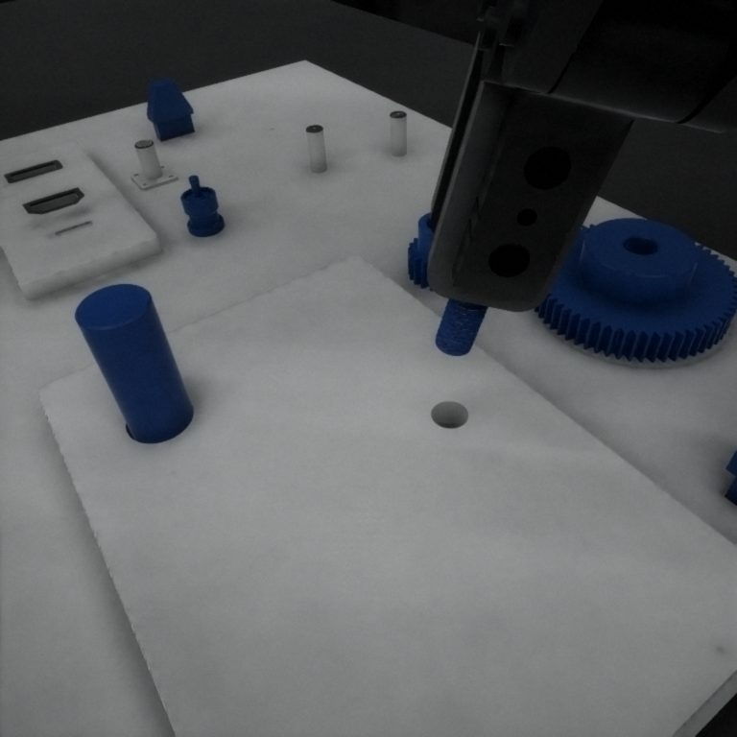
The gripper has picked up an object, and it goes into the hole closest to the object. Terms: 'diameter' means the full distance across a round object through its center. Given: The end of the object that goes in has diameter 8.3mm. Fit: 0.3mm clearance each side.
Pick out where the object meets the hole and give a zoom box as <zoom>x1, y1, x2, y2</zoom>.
<zoom>370, 290, 550, 470</zoom>
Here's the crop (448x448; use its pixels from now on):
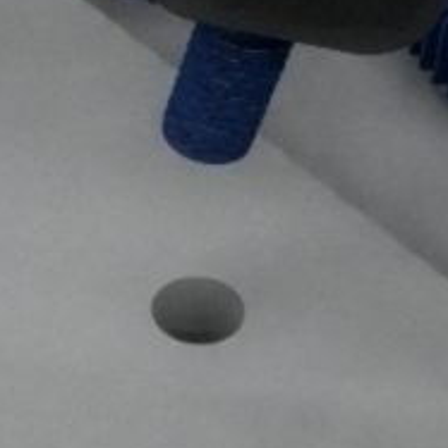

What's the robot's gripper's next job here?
Tilt the object's top 12° to the left, pivoting on its leading end. Then guide it straight in.

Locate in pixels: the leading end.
(206, 134)

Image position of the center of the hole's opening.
(198, 308)

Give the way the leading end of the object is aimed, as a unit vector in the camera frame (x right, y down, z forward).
[-0.16, 0.71, 0.69]

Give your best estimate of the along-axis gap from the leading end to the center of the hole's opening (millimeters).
23.1

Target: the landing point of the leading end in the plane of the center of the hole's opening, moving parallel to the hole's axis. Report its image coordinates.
(196, 308)

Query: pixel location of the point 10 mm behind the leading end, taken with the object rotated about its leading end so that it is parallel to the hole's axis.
(210, 45)
